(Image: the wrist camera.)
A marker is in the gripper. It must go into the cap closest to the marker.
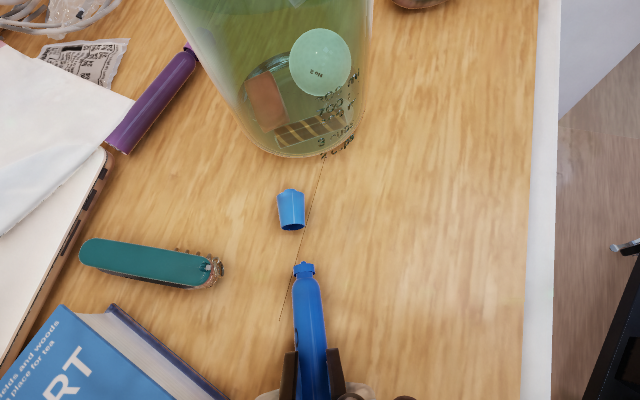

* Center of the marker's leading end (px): [303, 261]
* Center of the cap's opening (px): [293, 227]
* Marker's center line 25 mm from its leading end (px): [307, 303]
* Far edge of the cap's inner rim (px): [293, 230]
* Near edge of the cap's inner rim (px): [292, 223]
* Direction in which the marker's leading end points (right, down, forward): [-0.12, -0.88, 0.46]
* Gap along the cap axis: 21.9 mm
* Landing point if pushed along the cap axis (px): [299, 226]

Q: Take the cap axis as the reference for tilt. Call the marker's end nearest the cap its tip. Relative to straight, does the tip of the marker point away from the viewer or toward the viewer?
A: away

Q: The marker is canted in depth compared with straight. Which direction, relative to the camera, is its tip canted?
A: Away from the camera
